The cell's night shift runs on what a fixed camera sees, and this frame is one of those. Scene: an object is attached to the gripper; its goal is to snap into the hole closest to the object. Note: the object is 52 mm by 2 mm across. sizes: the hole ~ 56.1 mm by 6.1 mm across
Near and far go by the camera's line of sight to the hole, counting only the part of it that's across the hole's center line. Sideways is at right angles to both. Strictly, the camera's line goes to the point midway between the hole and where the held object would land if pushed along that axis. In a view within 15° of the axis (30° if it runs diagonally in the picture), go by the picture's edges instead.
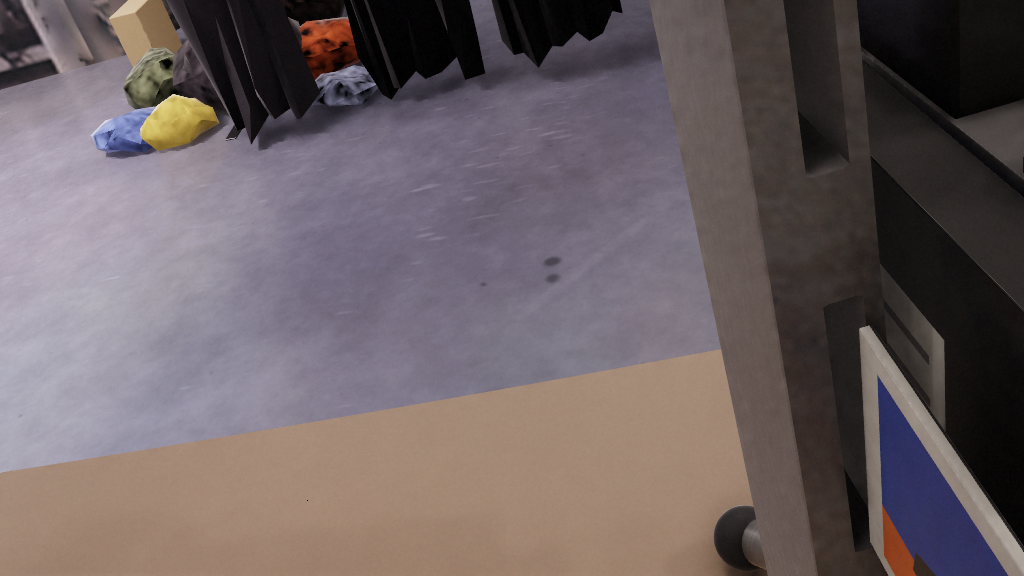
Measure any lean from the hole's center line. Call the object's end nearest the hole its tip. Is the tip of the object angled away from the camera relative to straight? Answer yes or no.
no

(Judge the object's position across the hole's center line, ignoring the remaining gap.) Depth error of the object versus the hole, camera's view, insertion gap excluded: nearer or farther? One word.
nearer

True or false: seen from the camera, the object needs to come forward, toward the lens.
False

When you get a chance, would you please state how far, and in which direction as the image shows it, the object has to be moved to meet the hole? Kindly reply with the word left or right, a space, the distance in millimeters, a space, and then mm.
left 0.9 mm
